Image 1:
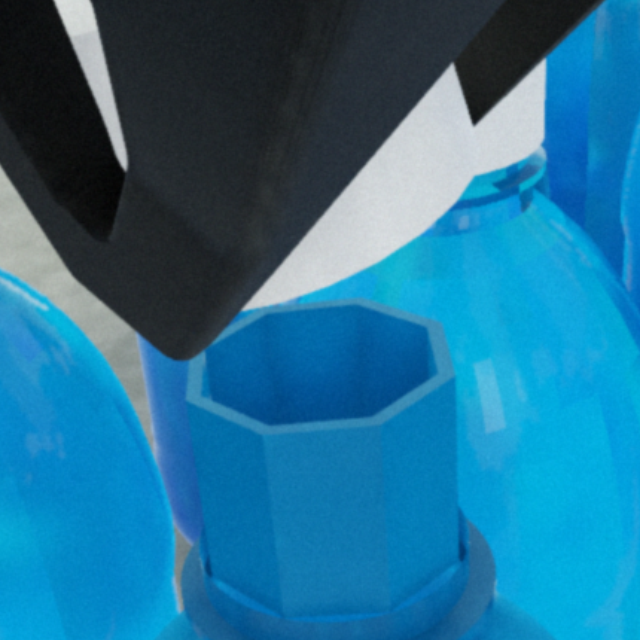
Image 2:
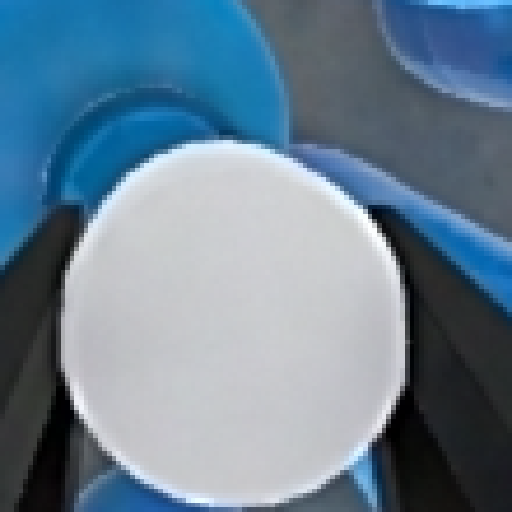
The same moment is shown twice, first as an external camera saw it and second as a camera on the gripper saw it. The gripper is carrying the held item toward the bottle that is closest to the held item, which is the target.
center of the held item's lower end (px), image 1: [297, 208]
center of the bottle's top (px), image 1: [315, 360]
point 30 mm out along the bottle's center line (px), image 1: [287, 36]
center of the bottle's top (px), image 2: [191, 243]
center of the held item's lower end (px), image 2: [221, 282]
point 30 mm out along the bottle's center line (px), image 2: [266, 334]
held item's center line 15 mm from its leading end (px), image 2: [228, 312]
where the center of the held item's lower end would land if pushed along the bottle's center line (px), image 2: [188, 242]
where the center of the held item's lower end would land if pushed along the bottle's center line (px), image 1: [311, 362]

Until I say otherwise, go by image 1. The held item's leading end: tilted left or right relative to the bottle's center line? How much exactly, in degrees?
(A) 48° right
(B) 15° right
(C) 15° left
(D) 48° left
B

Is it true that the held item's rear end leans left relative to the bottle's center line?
yes

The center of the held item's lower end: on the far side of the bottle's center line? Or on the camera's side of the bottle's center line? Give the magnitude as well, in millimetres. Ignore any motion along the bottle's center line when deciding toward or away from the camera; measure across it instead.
0 mm
